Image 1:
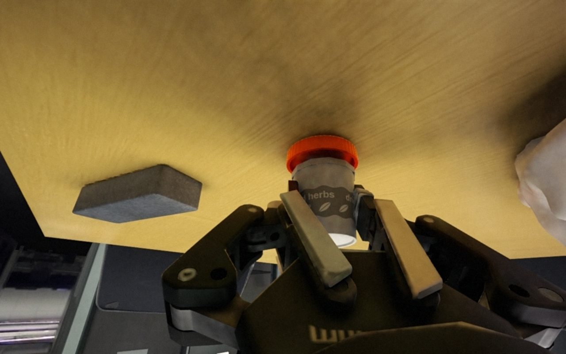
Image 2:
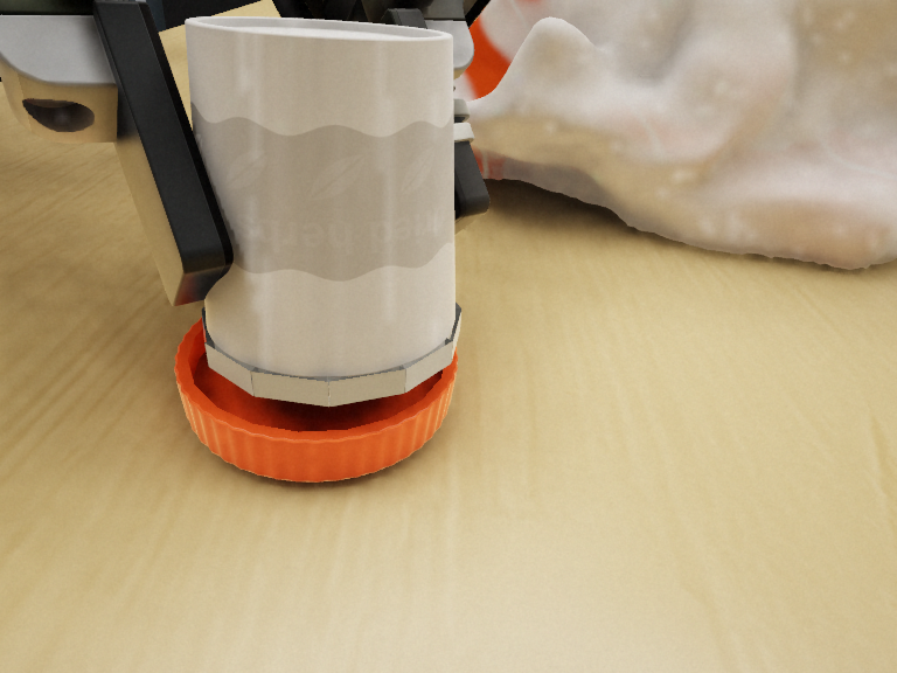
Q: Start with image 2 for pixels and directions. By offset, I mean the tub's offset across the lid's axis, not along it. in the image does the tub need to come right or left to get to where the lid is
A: left

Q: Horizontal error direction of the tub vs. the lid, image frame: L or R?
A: R

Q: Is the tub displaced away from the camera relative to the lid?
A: No

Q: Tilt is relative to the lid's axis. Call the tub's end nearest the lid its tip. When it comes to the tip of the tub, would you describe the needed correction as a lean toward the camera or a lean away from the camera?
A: Away
